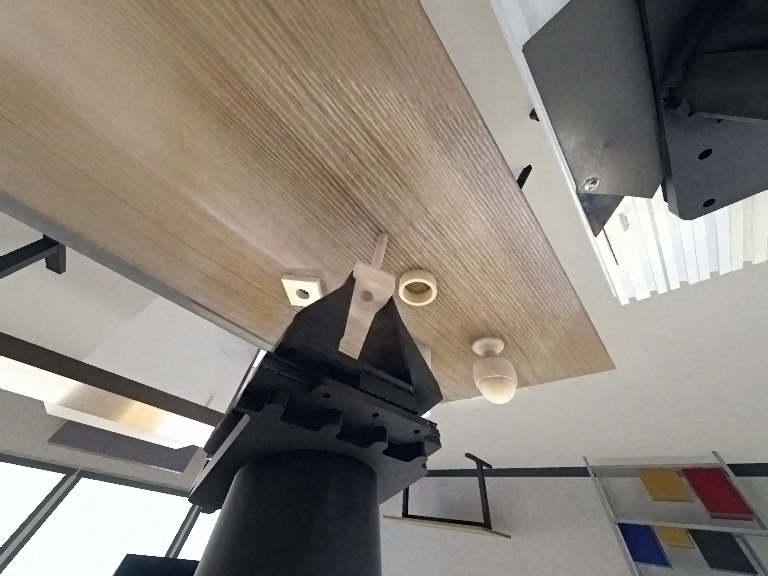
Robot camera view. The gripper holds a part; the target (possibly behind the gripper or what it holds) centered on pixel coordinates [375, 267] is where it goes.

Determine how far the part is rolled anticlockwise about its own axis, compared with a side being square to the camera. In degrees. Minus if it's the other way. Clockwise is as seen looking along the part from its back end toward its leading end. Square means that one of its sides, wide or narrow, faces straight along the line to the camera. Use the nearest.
-14

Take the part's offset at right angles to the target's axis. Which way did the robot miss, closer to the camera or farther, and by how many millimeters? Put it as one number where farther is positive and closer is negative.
-2.8 mm

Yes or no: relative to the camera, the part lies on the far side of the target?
No

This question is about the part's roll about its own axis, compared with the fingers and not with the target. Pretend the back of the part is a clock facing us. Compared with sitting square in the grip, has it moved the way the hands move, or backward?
It has moved backward, 12°.

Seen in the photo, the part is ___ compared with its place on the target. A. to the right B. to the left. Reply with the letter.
B

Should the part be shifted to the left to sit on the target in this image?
No

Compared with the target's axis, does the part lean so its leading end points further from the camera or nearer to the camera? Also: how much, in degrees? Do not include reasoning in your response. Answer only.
3° further

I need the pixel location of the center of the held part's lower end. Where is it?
(369, 282)

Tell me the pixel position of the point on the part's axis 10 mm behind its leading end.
(367, 291)

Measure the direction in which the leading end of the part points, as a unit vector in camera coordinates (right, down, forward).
[0.08, -0.64, 0.76]

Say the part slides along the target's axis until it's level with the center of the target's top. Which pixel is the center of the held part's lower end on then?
(374, 264)
